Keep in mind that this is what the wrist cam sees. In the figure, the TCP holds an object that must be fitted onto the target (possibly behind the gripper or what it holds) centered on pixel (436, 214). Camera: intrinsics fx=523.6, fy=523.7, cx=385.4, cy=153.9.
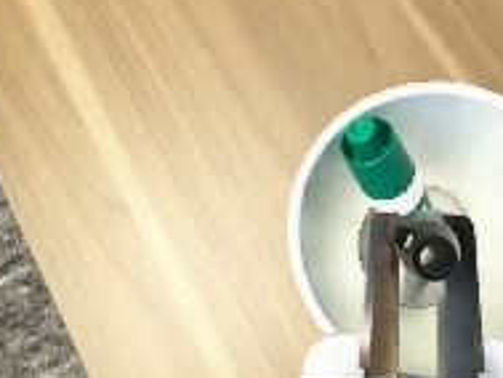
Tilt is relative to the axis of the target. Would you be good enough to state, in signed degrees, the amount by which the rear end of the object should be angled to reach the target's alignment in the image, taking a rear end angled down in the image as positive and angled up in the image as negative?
-8°
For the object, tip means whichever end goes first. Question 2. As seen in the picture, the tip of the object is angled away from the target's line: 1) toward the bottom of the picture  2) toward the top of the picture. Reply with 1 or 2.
2
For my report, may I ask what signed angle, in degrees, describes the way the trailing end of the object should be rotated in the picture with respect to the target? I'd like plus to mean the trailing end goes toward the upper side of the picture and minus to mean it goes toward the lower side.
+8°
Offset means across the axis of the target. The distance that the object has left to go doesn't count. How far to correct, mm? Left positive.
-7 mm
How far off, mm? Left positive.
7 mm
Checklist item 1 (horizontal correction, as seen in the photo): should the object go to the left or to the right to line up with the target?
Right
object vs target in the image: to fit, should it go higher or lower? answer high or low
high
